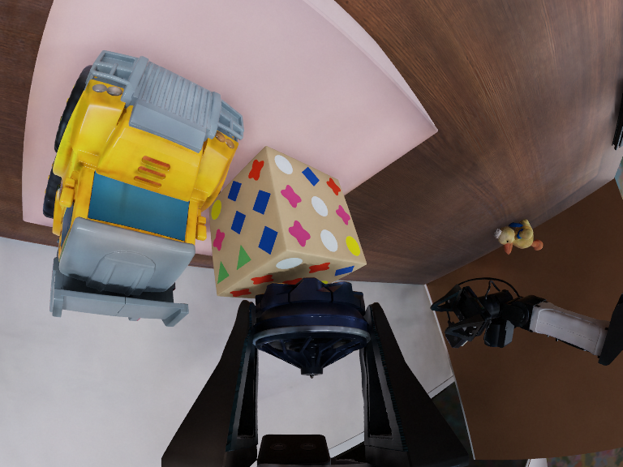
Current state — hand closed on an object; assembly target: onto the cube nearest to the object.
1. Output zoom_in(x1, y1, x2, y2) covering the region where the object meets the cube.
zoom_in(180, 190, 450, 460)
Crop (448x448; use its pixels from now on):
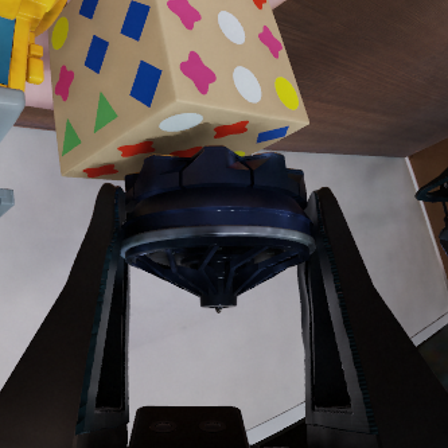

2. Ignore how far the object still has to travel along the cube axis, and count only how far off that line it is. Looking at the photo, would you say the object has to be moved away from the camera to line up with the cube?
Yes

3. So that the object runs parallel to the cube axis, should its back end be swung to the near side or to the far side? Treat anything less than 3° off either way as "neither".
Far side

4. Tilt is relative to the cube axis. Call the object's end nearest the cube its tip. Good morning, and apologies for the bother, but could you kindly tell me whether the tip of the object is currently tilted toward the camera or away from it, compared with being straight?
Away

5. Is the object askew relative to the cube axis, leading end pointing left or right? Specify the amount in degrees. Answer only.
Right, 11°

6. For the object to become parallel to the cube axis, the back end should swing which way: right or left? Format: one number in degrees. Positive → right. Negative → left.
11
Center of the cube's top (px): (186, 154)
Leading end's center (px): (214, 175)
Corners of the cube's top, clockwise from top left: (60, 179), (178, 103), (312, 126), (192, 185)
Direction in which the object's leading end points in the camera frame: [-0.02, -0.85, 0.52]
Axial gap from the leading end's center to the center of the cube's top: 10.0 mm
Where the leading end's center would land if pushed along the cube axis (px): (206, 142)
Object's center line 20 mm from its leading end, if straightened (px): (230, 244)
